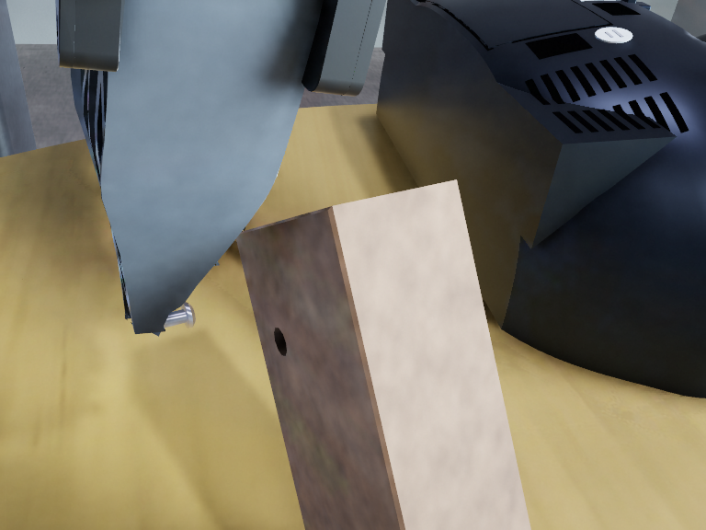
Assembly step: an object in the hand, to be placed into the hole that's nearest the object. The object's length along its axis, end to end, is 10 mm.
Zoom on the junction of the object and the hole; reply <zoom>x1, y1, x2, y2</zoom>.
<zoom>140, 180, 350, 390</zoom>
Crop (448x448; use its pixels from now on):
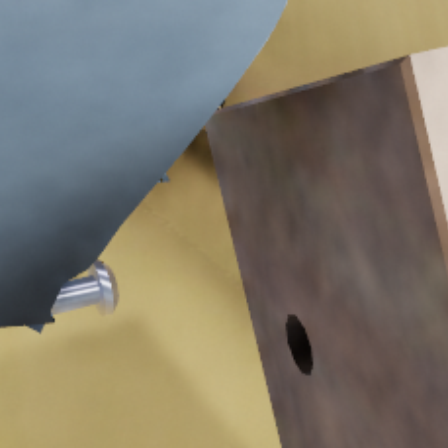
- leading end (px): [114, 284]
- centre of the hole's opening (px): [299, 344]
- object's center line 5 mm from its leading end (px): [61, 297]
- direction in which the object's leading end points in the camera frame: [0.86, -0.21, 0.46]
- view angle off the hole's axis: 71°
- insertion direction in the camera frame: [0.86, -0.23, 0.46]
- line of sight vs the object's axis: 77°
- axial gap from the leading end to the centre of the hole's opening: 0.0156 m
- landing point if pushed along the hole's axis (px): [267, 243]
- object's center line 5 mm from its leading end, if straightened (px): [62, 298]
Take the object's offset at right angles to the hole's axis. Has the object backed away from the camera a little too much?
Yes
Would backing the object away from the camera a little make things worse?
Yes
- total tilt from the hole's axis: 1°
